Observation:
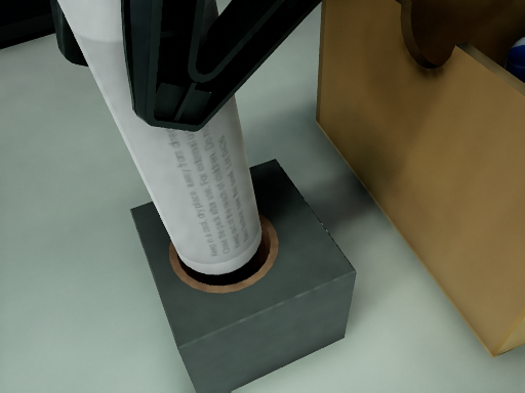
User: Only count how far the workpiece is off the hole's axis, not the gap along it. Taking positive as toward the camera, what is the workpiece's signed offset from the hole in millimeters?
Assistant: -1.4 mm
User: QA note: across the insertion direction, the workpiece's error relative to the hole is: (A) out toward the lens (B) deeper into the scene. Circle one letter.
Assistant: B
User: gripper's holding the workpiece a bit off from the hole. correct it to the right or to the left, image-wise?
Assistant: to the right
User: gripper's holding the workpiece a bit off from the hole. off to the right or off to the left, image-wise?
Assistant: to the left
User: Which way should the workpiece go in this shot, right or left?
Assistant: It should go right.
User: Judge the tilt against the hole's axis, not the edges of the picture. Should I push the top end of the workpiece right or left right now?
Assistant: Right
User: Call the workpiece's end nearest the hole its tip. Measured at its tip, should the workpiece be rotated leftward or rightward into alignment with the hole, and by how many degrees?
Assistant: Leftward, 4°
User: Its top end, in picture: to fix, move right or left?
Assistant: right
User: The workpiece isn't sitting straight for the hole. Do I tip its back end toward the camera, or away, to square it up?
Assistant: Away
